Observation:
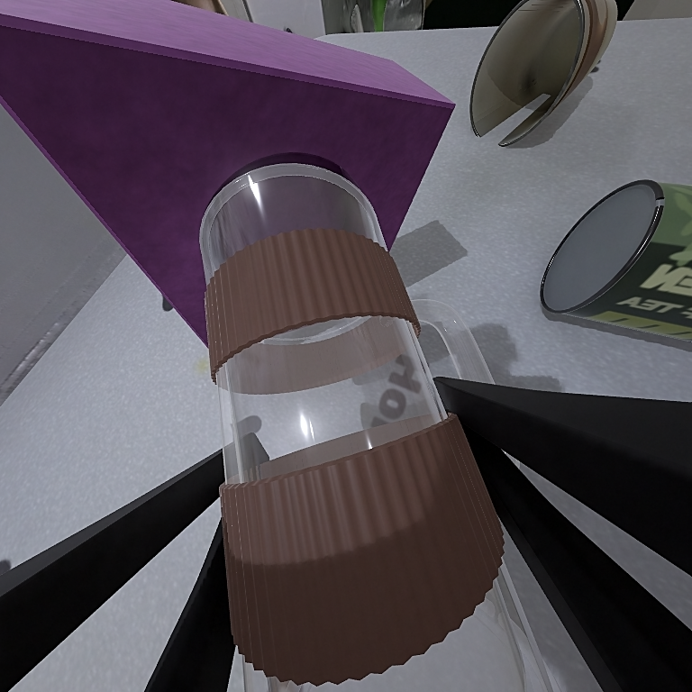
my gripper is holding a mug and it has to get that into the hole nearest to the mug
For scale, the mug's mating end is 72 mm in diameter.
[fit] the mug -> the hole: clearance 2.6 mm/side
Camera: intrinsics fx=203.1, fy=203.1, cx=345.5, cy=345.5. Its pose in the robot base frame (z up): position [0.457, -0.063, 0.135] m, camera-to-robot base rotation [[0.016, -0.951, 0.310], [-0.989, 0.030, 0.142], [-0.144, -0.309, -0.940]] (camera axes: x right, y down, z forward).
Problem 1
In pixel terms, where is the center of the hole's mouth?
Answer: (297, 255)

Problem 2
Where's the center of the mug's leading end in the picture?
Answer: (300, 260)

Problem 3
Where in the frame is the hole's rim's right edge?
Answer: (369, 218)

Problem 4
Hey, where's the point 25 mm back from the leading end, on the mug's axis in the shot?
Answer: (311, 308)

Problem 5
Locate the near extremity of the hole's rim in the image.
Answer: (249, 163)

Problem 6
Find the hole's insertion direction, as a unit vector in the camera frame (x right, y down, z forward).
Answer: [-0.44, -0.83, 0.34]

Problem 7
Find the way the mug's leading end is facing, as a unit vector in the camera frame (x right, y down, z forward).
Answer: [-0.26, -0.90, 0.34]

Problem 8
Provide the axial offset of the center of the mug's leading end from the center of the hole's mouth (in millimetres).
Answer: 8.6

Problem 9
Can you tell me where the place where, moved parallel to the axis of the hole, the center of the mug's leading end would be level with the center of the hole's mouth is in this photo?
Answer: (293, 247)

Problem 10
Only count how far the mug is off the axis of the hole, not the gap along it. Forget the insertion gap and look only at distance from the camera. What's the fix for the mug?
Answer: Move it away from the camera.

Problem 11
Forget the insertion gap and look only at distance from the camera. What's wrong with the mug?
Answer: Too close to the camera.

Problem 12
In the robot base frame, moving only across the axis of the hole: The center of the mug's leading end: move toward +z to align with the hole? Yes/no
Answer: No

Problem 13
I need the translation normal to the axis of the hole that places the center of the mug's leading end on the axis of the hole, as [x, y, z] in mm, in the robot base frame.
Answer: [0.0, -0.1, -5.2]

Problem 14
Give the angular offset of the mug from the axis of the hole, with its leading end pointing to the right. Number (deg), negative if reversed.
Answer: 11

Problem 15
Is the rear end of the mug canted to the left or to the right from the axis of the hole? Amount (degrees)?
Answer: 11° left

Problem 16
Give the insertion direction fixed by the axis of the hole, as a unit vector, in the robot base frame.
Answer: [0.89, 0.46, 0.00]
